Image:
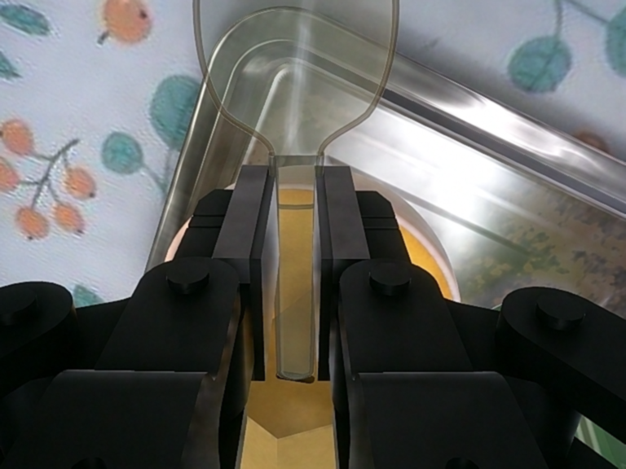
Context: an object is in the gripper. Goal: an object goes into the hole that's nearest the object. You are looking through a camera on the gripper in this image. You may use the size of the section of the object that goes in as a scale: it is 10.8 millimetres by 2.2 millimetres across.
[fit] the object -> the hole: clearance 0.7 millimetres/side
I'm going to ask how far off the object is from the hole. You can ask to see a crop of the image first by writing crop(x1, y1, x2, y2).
crop(170, 220, 400, 450)
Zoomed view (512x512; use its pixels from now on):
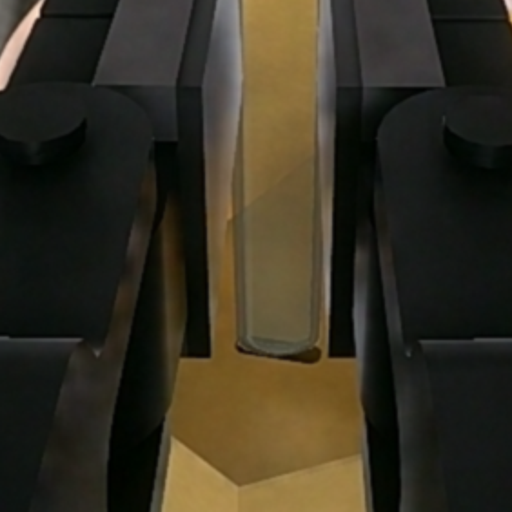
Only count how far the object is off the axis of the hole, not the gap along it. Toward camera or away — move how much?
7 mm away from the camera.
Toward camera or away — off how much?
7 mm toward the camera.
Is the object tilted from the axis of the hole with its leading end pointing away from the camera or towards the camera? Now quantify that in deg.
18° away
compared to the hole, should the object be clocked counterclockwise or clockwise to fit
clockwise
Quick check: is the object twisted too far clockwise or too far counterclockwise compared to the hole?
counterclockwise
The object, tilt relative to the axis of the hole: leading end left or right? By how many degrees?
1° right
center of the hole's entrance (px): [278, 349]
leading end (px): [278, 352]
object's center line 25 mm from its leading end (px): [278, 253]
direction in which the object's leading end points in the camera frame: [-0.03, 0.66, 0.75]
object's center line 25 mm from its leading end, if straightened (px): [281, 204]
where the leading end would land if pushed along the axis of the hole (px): [277, 386]
